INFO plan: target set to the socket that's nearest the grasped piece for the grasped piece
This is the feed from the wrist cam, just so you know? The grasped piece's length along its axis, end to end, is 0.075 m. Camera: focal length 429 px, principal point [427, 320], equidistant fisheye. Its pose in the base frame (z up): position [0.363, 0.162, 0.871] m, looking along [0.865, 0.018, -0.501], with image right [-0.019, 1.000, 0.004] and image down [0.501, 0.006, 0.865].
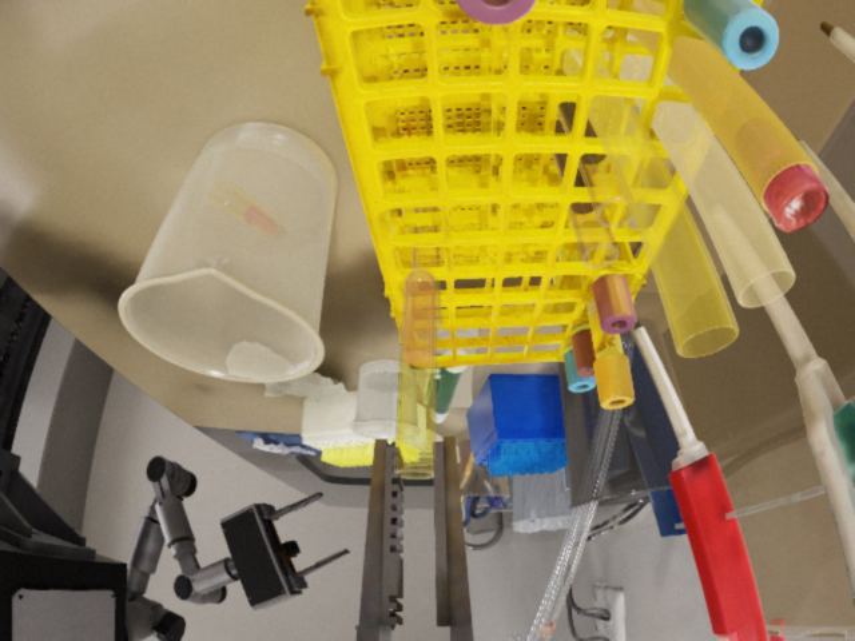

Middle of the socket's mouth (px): [421, 263]
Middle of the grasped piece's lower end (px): [421, 271]
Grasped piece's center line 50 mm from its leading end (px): [417, 396]
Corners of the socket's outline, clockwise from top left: [395, 249], [443, 246], [446, 275], [401, 278]
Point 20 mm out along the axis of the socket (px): [421, 309]
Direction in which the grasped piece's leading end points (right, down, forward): [0.02, -0.85, 0.53]
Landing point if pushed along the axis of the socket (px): [421, 267]
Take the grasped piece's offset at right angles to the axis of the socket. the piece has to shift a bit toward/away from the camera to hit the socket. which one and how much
toward, 2.7 mm
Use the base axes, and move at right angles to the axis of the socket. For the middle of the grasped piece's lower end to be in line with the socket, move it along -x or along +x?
-x
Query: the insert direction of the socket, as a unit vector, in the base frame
[0.00, 0.00, -1.00]
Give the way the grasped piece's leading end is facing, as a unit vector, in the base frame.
[0.03, 0.02, -1.00]
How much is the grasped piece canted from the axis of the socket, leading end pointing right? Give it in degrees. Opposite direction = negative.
+1.3
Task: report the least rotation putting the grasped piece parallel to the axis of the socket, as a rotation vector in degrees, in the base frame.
[-1, 2, 0]
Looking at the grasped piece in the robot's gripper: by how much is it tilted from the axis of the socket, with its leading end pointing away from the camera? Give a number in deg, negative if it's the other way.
+2.0
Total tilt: 2.3°
